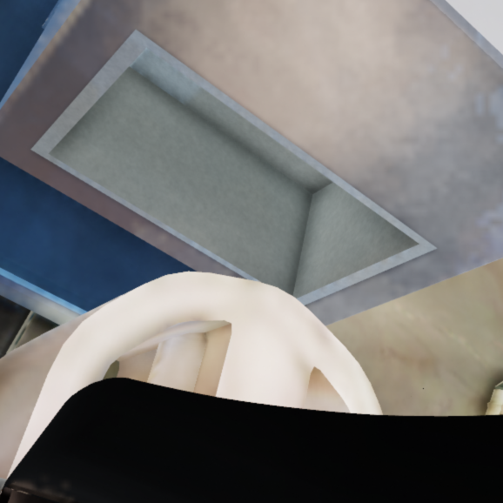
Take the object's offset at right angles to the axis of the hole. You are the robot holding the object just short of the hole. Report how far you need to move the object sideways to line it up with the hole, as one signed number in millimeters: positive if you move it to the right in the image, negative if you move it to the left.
-3.4 mm

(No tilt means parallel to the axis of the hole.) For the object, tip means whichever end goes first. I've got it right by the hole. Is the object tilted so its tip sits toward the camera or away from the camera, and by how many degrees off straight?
Tip toward the camera, 5°

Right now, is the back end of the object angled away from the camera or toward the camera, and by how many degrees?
Away from the camera, 5 degrees

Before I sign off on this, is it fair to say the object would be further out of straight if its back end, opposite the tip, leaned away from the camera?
Yes
